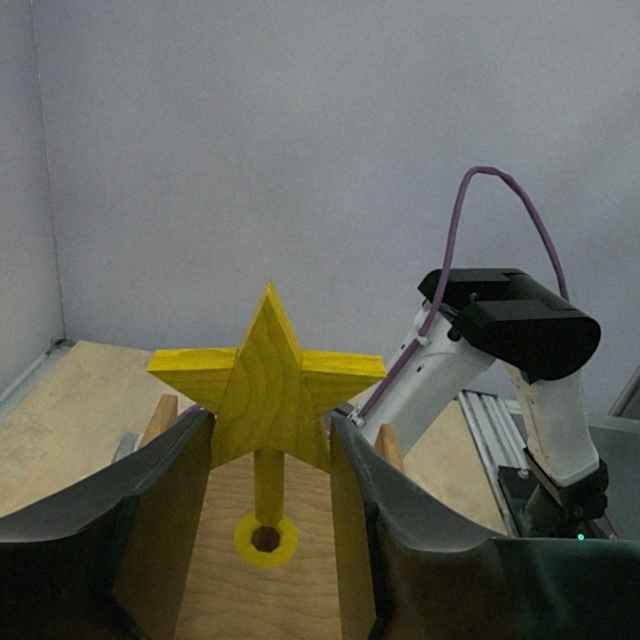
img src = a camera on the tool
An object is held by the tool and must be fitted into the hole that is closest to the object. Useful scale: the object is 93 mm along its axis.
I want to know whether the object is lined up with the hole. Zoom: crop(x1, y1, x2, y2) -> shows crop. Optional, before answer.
crop(180, 440, 310, 570)
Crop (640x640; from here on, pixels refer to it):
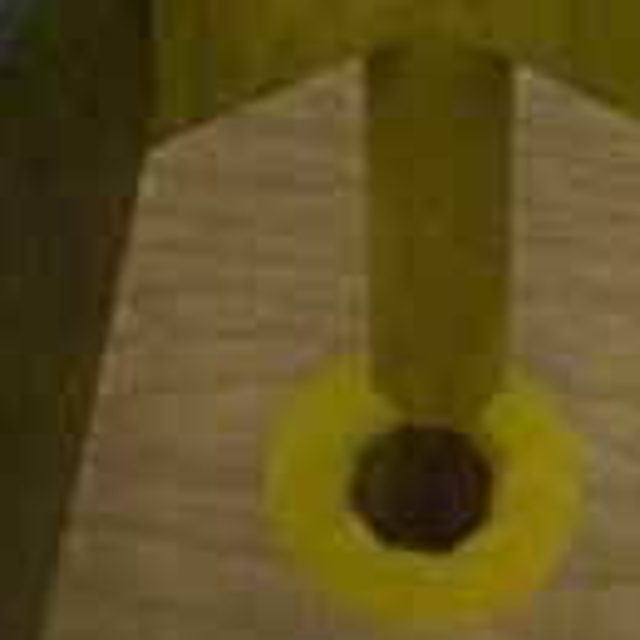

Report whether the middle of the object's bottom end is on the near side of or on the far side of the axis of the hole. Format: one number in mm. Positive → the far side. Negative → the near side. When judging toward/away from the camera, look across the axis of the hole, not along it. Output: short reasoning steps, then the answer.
Leading end at x=441, y=384, hole at x=424, y=477
Gap along the axis ≈ 11.1 mm
Pushed straight in, it lands at x=422, y=479
Its miss has a component of 2.3 px to the near side
Scale that way ≈ 11.88 px/mm
Offset = 2.3 / 11.88 = 0.2 mm
So: -0.2

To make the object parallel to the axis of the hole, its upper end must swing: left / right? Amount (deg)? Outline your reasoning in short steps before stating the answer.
Leading end at x=441, y=384
30 mm back along its center line: x=440, y=87
If it were straight, that would be at x=496, y=94
The difference has a component of 56.4 px left
At about 14.82 px/mm, that's 56.4 / 14.82 = 3.8 mm
Its upper end leans asin(3.8 / 30) = 7° that way, so its leading end points right
So: Right, 7 degrees
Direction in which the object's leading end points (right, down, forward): [-0.05, 0.88, 0.48]
